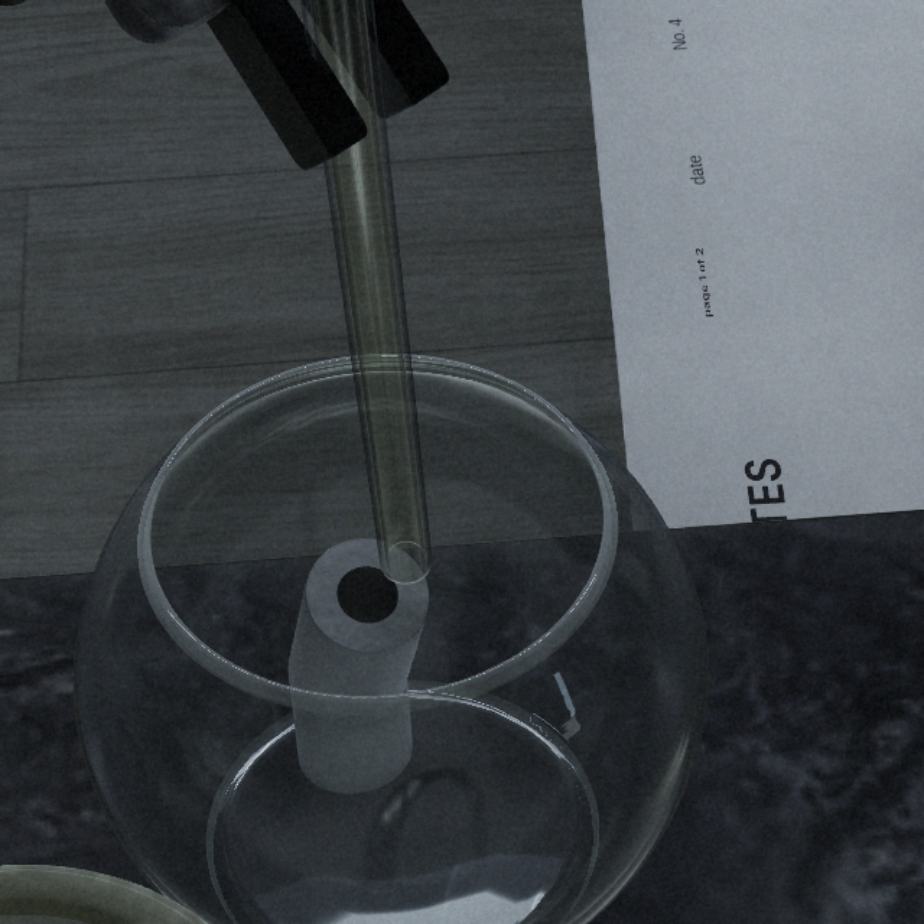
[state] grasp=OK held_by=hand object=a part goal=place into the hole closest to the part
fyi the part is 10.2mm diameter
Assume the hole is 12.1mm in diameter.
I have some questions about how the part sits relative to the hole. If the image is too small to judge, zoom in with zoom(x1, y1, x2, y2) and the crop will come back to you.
zoom(240, 400, 480, 640)
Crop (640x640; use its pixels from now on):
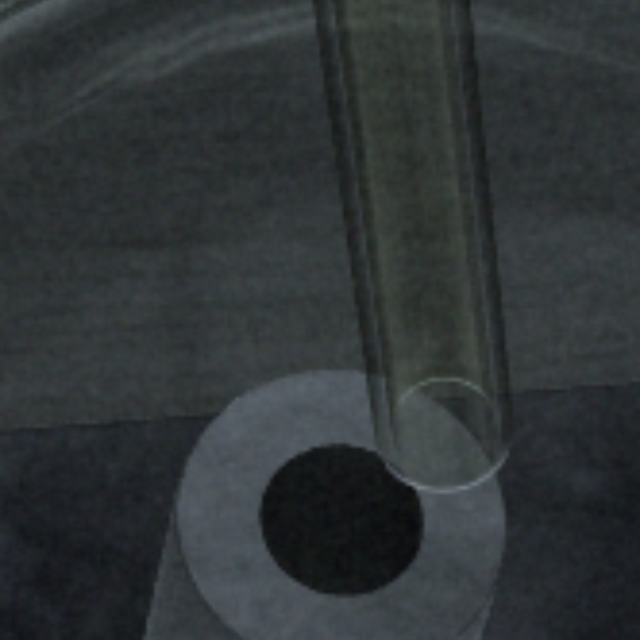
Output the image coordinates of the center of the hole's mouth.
(341, 519)
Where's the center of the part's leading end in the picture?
(444, 430)
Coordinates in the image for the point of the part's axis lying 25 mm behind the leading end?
(426, 282)
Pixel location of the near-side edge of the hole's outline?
(321, 593)
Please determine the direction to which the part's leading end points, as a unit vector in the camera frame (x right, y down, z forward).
[0.04, 0.44, 0.90]
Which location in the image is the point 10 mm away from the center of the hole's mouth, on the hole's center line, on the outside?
(356, 465)
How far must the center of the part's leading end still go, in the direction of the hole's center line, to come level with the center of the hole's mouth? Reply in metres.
0.009 m
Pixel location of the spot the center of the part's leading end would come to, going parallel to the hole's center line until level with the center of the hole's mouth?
(430, 478)
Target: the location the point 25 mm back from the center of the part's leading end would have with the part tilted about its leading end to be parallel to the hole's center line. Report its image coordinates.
(485, 286)
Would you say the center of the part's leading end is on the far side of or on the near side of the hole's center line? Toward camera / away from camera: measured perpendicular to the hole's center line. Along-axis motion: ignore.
far side
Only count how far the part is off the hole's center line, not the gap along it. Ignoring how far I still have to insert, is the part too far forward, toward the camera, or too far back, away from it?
It's too far back.
